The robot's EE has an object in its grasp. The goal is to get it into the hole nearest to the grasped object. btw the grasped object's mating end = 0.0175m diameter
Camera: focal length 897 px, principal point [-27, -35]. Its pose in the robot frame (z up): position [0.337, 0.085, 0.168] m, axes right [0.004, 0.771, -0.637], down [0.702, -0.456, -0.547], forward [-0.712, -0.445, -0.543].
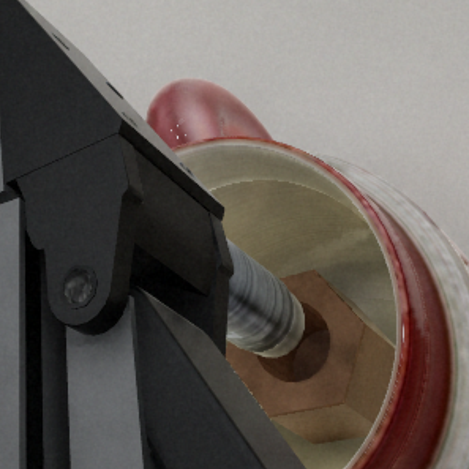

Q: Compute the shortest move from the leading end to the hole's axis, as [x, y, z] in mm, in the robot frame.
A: [-4.9, -5.4, 0.0]

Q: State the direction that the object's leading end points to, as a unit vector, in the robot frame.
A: [-0.03, -0.02, -1.00]

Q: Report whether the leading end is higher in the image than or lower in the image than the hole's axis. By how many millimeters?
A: lower, 4.8 mm
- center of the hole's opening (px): [291, 340]
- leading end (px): [274, 323]
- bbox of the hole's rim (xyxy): [254, 300, 330, 382]
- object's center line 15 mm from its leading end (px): [244, 302]
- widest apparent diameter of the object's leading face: 69 px
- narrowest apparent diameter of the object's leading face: 64 px
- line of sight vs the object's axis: 28 degrees
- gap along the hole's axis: 22.9 mm
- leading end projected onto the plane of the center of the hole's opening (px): [316, 354]
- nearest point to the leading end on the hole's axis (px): [248, 309]
